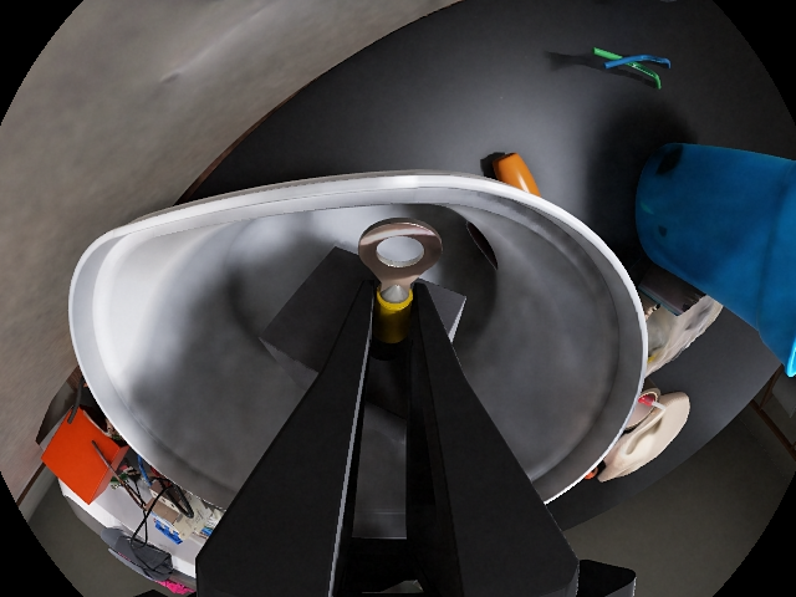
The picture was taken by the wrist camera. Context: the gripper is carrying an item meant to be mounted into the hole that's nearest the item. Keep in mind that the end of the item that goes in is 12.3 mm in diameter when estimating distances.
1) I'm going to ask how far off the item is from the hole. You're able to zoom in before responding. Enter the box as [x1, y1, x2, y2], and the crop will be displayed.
[300, 190, 490, 380]
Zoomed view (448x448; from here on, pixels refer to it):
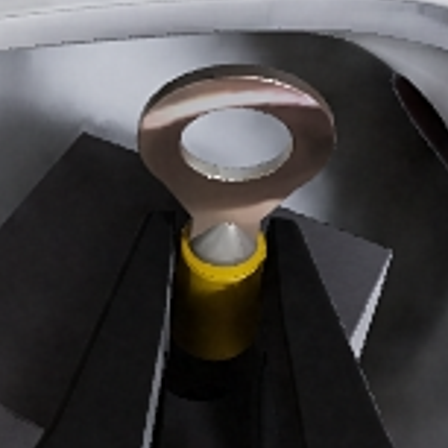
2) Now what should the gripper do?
Tilt the item's tail end 4° left and 6° to the far side, pivoting on its leading end. Move the item 1.7 mm left and 1.3 mm to the near side. Then guide it straight in.
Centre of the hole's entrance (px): [202, 350]
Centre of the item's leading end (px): [213, 318]
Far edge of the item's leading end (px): [211, 276]
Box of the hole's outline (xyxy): [147, 304, 257, 400]
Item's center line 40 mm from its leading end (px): [239, 110]
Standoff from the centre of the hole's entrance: 6.4 mm
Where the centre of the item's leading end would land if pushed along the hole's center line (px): [214, 341]
